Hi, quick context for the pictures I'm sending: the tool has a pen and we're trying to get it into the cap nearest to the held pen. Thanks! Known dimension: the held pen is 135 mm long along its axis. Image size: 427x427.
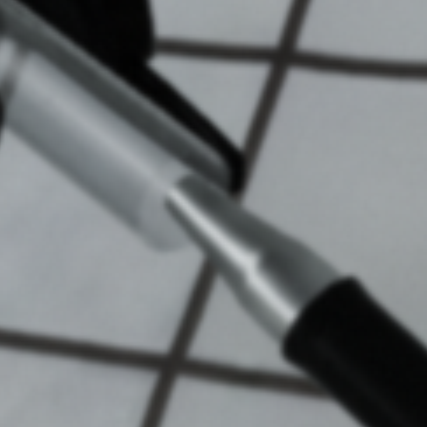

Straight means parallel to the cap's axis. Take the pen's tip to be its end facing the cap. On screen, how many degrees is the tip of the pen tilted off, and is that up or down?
4.1°, up

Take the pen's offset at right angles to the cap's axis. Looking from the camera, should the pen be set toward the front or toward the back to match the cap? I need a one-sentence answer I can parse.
It should be set toward the back.

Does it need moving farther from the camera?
Yes.

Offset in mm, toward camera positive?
6.1 mm

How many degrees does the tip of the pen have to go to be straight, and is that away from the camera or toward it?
18.2°, away from the camera
